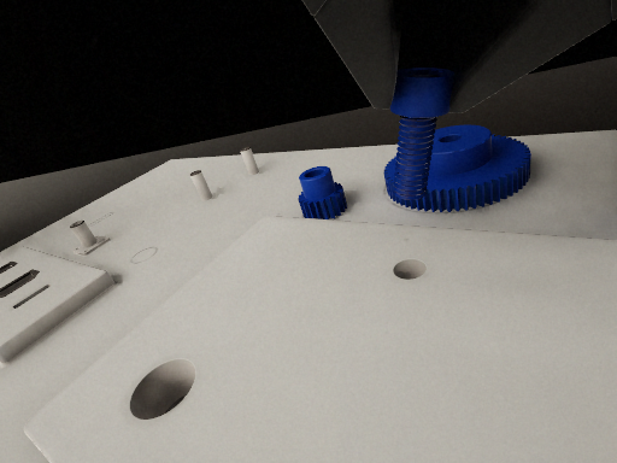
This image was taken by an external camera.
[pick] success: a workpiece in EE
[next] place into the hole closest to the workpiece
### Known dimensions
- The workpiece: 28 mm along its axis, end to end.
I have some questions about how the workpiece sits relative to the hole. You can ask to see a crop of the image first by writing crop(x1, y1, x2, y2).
crop(270, 30, 530, 290)
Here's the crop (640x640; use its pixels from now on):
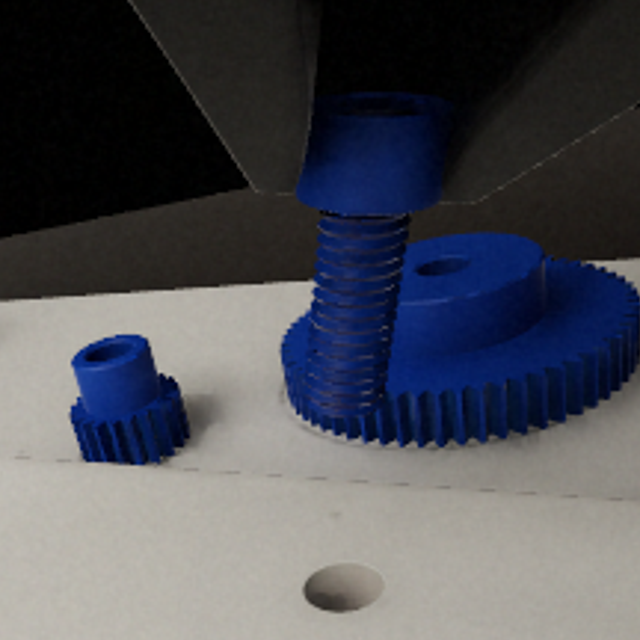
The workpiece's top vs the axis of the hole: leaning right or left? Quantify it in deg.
Right, 14°
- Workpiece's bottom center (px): (342, 399)
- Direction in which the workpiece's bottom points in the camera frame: [0.04, 0.85, 0.53]
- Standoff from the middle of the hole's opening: 24 mm
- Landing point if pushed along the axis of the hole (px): (369, 581)
